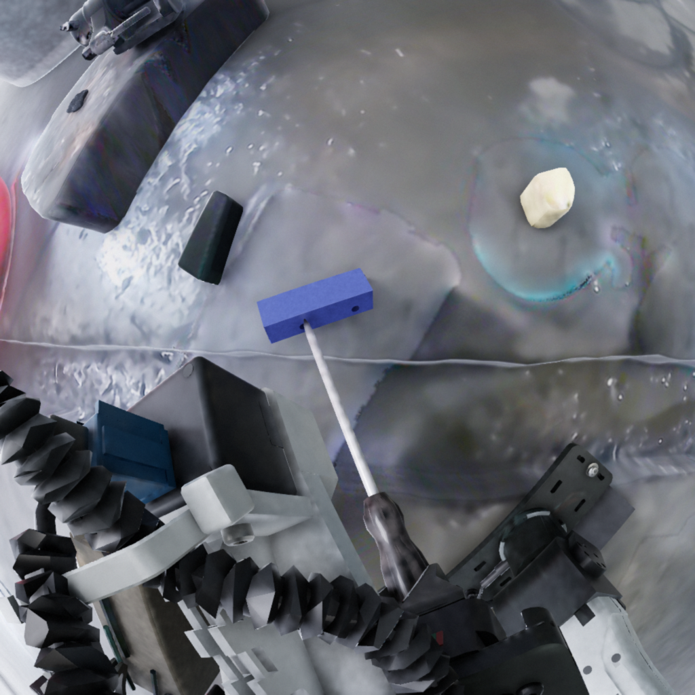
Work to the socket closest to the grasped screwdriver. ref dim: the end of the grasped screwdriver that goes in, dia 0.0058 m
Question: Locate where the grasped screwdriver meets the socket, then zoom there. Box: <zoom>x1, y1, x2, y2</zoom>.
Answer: <zoom>260, 280, 360, 380</zoom>
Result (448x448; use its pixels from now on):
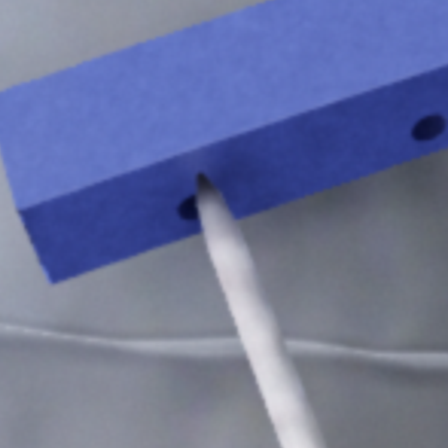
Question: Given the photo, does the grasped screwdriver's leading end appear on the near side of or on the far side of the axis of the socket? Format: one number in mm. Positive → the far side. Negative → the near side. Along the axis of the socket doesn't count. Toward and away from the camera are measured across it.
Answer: -8.6
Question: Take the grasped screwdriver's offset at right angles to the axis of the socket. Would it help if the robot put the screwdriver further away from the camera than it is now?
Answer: Yes
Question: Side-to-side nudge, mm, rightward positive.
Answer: -2.5 mm
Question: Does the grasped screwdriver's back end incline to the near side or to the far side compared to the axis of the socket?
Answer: Near side
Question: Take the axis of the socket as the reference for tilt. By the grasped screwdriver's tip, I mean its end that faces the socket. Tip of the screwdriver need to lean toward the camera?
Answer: Yes
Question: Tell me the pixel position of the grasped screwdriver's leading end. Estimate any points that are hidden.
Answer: [200, 175]
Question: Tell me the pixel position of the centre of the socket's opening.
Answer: [196, 207]
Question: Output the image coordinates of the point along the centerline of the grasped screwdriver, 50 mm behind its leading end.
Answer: [286, 396]
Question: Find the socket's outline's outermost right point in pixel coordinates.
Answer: [214, 200]
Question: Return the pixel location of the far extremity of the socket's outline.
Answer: [200, 218]
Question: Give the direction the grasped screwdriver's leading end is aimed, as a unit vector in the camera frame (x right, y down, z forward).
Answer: [-0.33, -0.69, 0.65]
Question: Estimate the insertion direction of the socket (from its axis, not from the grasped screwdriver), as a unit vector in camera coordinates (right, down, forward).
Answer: [-0.35, -0.77, 0.53]
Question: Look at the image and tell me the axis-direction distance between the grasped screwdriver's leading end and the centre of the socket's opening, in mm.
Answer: 0.8 mm
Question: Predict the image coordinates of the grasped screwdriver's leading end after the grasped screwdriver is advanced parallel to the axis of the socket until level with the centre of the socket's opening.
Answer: [198, 172]
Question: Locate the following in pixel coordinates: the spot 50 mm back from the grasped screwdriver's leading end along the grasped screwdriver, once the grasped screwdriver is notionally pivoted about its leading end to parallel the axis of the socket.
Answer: [297, 423]
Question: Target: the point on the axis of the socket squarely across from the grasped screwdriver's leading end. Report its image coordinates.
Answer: [197, 210]
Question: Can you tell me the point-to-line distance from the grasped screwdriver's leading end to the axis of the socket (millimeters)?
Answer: 8.9 mm
